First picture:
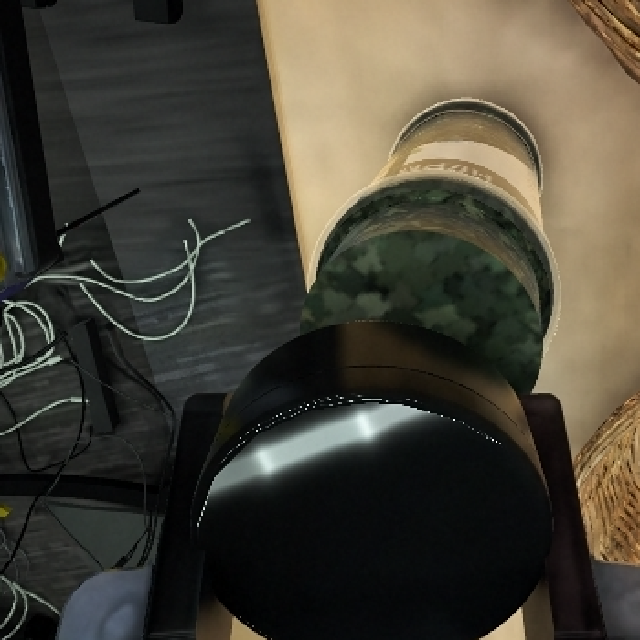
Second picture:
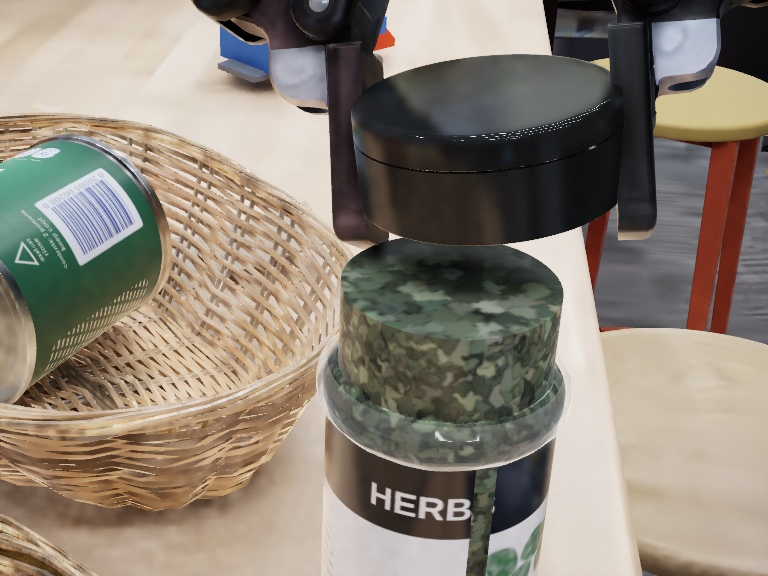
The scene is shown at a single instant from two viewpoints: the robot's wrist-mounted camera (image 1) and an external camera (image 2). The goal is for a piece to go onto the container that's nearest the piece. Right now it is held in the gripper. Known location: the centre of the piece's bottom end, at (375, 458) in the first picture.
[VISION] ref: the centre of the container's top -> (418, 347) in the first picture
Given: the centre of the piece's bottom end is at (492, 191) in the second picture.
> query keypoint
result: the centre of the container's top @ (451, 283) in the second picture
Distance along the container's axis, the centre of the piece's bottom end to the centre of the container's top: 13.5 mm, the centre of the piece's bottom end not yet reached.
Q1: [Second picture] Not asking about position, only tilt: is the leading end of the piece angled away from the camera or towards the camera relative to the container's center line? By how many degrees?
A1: Towards, 0.7°
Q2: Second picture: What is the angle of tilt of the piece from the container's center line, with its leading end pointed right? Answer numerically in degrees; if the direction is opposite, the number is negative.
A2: 9.0
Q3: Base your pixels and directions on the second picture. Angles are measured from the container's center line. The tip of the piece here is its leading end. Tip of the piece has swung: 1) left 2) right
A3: 2
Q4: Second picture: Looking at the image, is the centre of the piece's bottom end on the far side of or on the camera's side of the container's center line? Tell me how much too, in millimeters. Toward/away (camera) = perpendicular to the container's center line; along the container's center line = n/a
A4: Far side, 13.1 mm
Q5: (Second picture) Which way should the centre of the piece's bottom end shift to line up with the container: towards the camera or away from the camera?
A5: Towards
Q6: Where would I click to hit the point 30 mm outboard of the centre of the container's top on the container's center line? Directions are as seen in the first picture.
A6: (389, 454)
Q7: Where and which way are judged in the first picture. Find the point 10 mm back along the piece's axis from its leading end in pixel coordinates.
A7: (374, 500)
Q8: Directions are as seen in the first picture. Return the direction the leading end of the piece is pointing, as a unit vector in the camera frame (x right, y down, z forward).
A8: [-0.01, -0.45, 0.90]
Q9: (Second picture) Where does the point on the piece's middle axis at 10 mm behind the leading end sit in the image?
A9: (488, 141)
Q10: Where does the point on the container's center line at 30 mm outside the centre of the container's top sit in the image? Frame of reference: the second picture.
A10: (464, 130)
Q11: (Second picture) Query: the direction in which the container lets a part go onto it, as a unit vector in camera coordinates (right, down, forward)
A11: [-0.05, 0.88, 0.47]
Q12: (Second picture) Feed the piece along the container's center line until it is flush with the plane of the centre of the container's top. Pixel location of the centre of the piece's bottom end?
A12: (486, 254)
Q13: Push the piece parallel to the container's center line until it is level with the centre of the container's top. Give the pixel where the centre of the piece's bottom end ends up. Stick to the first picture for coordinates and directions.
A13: (389, 412)
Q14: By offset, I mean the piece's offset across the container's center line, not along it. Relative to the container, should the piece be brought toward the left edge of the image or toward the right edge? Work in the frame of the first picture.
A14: It should be brought toward the right edge.
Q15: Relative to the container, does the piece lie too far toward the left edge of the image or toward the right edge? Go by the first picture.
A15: It lies too far toward the left edge.
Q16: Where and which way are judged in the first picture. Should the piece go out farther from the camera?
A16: No
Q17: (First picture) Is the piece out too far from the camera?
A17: Yes
